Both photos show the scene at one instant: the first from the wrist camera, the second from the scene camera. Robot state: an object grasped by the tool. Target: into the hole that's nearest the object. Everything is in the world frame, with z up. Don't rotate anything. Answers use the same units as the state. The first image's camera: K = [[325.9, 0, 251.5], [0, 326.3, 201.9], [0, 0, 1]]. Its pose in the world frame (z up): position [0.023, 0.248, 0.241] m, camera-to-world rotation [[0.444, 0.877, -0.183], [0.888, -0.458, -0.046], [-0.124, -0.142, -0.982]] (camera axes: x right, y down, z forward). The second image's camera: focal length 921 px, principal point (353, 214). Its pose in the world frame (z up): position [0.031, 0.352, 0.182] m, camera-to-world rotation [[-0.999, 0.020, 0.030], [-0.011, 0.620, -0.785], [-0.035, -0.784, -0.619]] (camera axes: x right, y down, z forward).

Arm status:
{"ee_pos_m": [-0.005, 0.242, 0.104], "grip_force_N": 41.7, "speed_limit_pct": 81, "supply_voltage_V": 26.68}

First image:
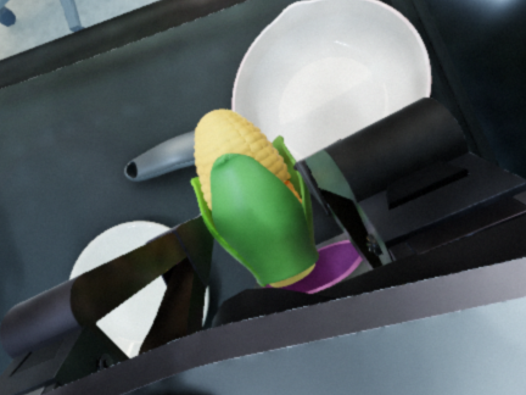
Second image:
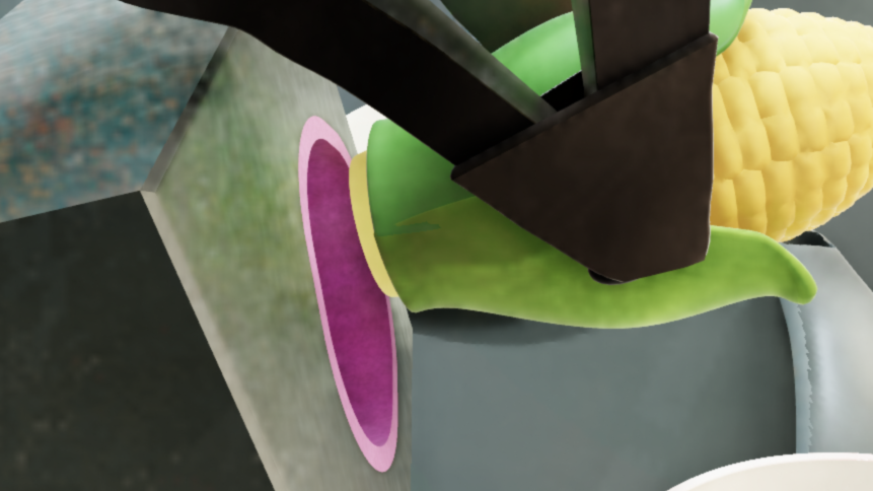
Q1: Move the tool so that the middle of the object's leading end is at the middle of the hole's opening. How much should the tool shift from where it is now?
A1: [0.002, 0.010, -0.004]

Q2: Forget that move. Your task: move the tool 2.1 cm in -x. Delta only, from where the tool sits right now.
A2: [-0.021, 0.000, 0.000]

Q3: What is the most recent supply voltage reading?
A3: 26.68 V
